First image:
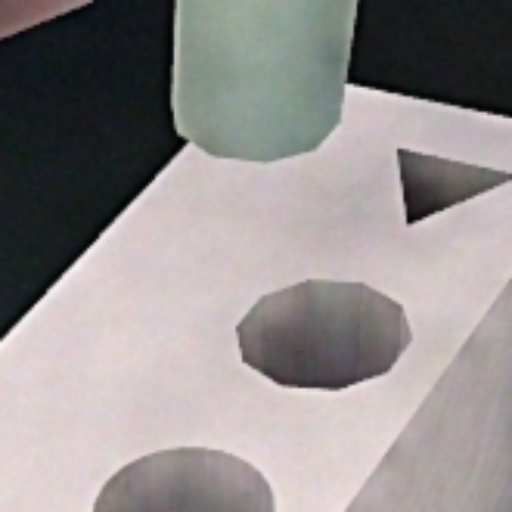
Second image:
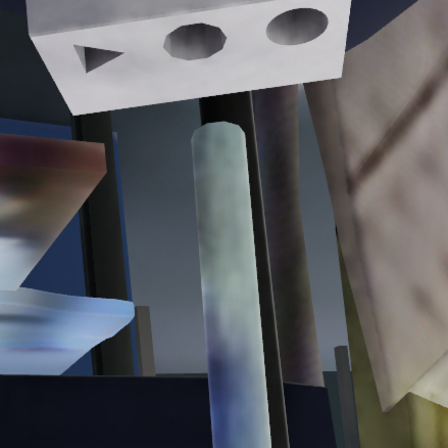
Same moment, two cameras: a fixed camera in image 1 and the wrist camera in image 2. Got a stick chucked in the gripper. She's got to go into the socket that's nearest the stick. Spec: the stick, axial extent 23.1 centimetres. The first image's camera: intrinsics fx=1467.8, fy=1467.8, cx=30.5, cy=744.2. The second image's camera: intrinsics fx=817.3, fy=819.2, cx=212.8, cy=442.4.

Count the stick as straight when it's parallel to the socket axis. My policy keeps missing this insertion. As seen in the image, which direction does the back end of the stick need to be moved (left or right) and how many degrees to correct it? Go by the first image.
Left, 6 degrees

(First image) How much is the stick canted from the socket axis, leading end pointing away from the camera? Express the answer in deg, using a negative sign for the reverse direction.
+2

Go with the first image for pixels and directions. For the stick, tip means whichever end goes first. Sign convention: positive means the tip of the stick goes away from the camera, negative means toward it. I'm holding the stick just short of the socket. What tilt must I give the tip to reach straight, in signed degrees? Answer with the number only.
-2

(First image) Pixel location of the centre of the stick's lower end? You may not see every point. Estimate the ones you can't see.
x=255, y=112

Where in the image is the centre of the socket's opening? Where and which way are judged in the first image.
x=322, y=333

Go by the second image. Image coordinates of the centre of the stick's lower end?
x=217, y=136

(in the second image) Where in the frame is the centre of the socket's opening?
x=194, y=42

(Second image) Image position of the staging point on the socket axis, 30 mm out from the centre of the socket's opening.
x=207, y=164

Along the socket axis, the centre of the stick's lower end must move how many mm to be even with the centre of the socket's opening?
21 mm

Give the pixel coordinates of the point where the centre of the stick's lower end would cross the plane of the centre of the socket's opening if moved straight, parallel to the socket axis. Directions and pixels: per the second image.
x=209, y=51

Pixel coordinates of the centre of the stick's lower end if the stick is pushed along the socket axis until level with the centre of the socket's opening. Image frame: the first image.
x=258, y=338
